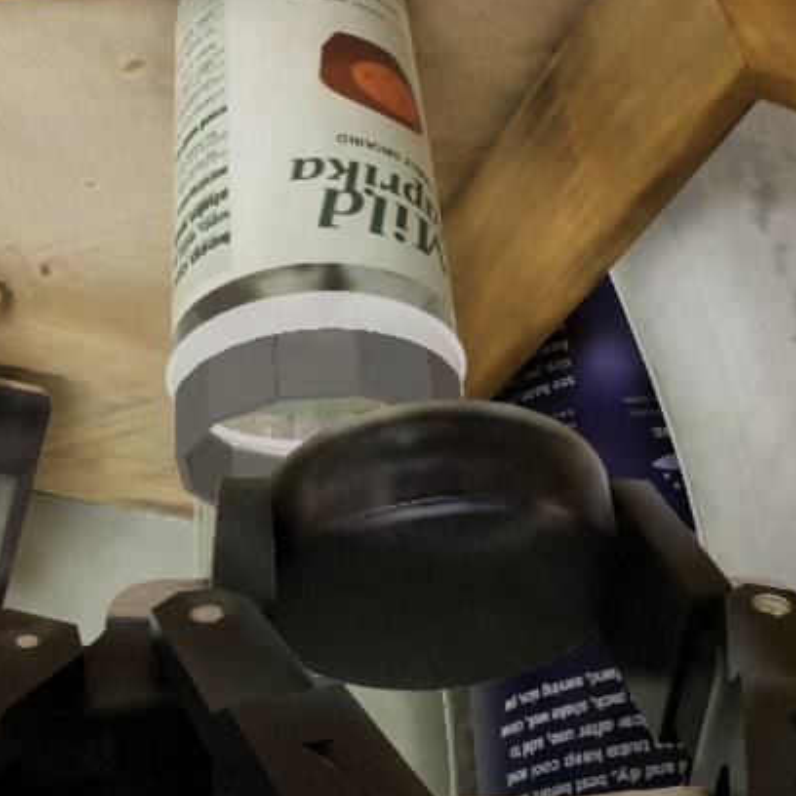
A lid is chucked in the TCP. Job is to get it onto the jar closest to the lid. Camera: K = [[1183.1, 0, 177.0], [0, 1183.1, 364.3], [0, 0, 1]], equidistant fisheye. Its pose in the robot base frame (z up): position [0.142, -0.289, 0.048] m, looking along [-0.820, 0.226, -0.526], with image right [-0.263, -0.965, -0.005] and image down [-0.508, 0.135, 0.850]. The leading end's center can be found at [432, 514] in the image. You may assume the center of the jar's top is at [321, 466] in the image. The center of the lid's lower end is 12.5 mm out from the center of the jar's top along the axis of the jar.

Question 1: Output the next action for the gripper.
Tilt the lid's rear end 11° away from the viewer, pivoting on its leading end. Shift the lid 0.0159 m to the left and 0.0061 m away from the viewer. Then slide it straight on.
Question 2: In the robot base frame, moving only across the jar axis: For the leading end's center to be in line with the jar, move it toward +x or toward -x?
-x
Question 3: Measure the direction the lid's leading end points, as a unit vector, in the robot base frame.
[-0.20, 0.02, -0.98]
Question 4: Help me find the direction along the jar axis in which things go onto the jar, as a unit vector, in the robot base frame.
[0.00, 0.00, -1.00]
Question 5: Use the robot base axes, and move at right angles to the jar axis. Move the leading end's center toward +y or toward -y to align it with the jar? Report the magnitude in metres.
0.0163 m +y
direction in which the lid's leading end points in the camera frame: [0.04, -0.73, 0.68]
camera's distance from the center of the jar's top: 18.3 cm
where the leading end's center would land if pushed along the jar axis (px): [424, 438]
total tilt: 11°
